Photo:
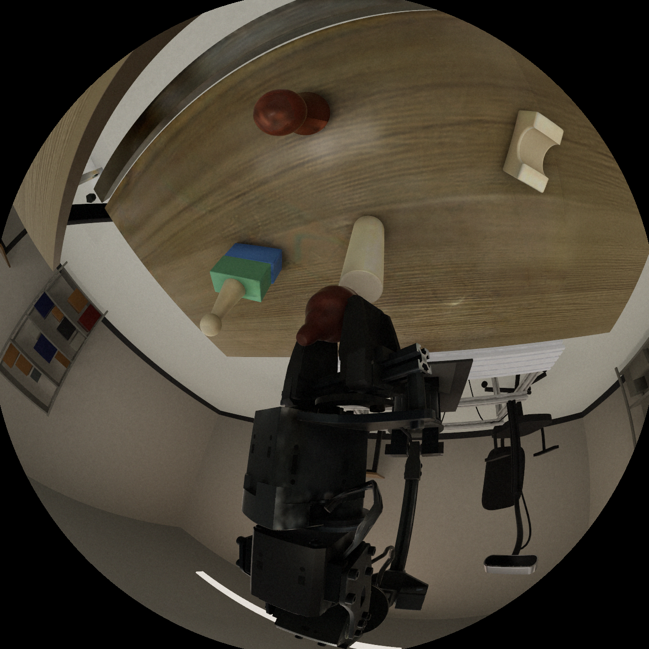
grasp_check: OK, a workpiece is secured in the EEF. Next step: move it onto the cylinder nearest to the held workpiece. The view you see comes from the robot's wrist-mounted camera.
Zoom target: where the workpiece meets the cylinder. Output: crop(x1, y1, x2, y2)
crop(250, 250, 410, 410)
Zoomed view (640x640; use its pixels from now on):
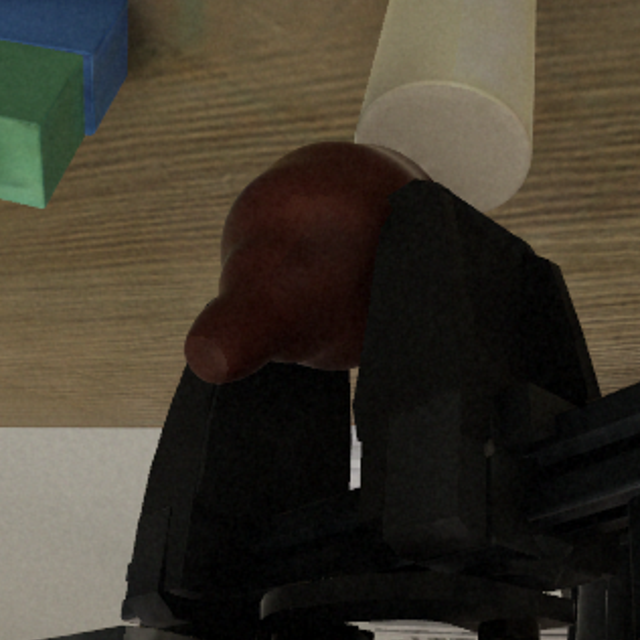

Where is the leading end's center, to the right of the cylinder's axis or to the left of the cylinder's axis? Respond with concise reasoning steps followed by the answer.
Leading end at [377, 220], cylinder at [442, 156]
Gap along the axis ≈ 13.8 mm
Pushed straight on, it lands at [389, 162]
Its miss has a component of 50.4 px to the left
Scale that way ≈ 6.05 px/mm
Offset = 50.4 / 6.05 = 8.3 mm
Answer: left

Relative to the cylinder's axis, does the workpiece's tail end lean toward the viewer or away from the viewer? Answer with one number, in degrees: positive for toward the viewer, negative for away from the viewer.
17

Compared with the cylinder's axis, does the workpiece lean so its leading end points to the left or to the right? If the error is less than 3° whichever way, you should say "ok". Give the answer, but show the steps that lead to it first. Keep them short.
Leading end at [377, 220]
30 mm back along its center line: [272, 305]
If it were straight, that would be at [344, 376]
The difference has a component of 81.2 px to the left
At about 7.47 px/mm, that's 81.2 / 7.47 = 10.9 mm
Its tail end leans asin(10.9 / 30) = 21° that way, so its leading end points to the right
Answer: right

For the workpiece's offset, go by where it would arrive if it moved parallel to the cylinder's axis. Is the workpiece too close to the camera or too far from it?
Too far

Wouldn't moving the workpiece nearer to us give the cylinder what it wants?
Yes

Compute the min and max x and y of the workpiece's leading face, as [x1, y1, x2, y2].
[306, 141, 454, 295]

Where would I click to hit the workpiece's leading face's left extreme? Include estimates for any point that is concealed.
[306, 193]

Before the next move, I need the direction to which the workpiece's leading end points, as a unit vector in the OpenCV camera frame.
[0.53, -0.44, 0.73]

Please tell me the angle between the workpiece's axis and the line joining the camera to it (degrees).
36°

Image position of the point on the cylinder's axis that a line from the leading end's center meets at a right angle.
[433, 215]
